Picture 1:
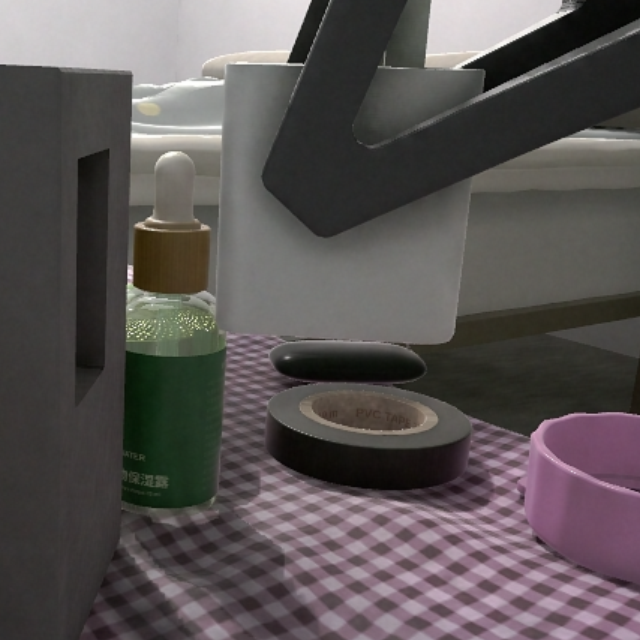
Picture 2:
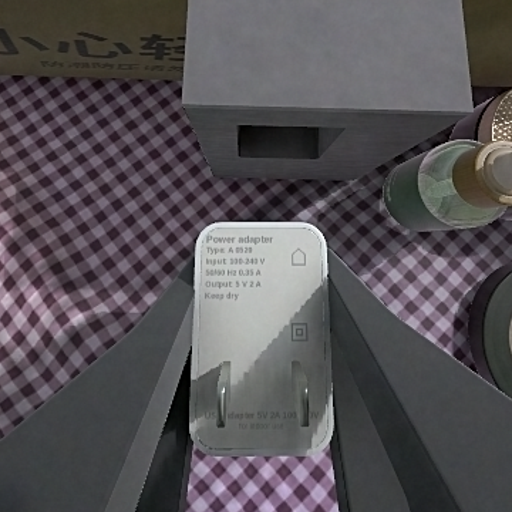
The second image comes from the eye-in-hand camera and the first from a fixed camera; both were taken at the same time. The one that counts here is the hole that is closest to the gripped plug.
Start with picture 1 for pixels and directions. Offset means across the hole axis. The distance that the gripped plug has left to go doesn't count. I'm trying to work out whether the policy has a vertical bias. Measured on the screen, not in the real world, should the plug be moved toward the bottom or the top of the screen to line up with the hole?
Bottom
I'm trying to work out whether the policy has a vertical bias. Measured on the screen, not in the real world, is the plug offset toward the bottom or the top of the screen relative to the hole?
Top
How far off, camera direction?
10 mm too close to the camera.
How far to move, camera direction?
10 mm away from the camera.
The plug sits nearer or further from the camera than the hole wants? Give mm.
Nearer, 10 mm.
